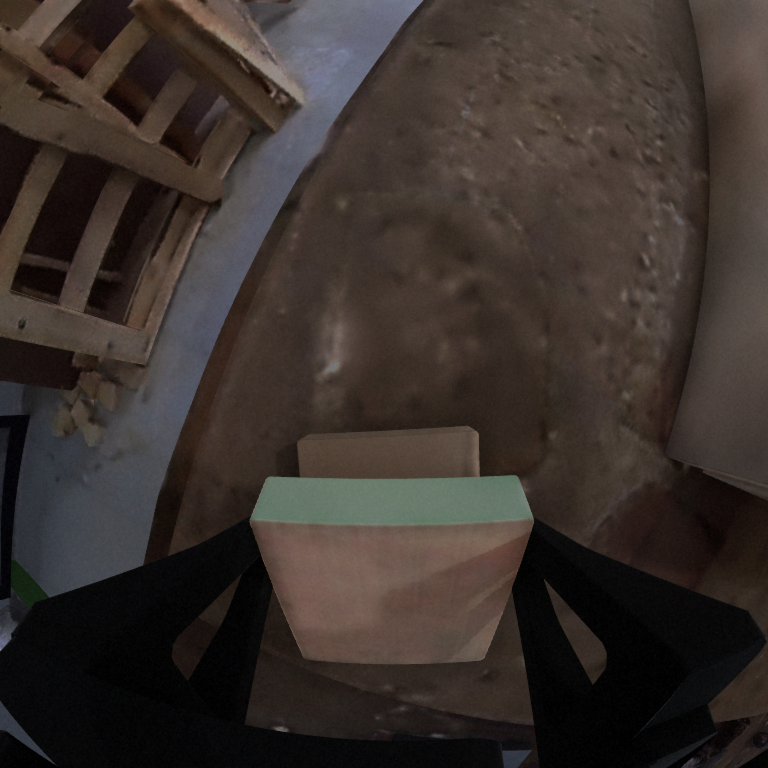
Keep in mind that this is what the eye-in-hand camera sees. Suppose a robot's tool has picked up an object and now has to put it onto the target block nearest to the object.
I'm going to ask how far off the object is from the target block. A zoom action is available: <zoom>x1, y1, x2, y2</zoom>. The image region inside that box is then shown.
<zoom>140, 328, 580, 768</zoom>
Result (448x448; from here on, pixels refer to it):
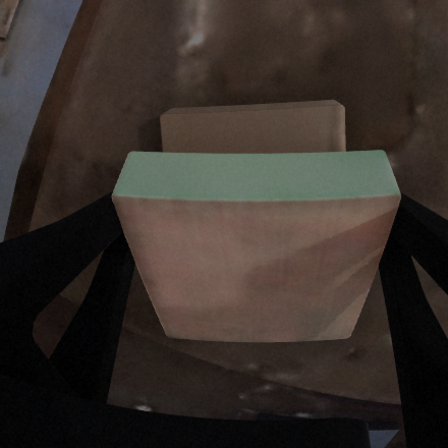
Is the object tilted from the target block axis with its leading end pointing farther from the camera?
No
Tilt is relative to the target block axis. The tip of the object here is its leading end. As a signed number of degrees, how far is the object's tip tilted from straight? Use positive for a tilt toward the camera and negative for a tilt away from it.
+26.2°
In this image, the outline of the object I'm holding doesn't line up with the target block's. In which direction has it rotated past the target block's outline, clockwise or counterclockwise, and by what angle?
Clockwise, 2.5°.
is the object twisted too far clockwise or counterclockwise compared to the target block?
clockwise
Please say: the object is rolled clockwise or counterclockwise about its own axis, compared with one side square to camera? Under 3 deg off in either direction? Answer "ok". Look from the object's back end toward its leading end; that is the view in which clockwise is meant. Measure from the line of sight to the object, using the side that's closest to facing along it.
ok
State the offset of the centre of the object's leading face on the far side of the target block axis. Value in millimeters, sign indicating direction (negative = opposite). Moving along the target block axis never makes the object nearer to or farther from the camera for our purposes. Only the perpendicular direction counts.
0.7
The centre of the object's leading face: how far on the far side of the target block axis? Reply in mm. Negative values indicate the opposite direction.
0.7
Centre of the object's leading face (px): (257, 247)
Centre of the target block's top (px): (257, 215)
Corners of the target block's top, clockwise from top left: (157, 112), (346, 103), (345, 296), (179, 303)
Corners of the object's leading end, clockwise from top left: (127, 149), (386, 148), (345, 302), (173, 302)
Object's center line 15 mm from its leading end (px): (257, 285)
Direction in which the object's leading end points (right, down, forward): [0.03, -0.45, 0.89]
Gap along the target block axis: 26.2 mm
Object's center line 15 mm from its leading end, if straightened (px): (257, 270)
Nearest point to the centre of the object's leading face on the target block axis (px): (256, 245)
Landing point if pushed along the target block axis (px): (258, 217)
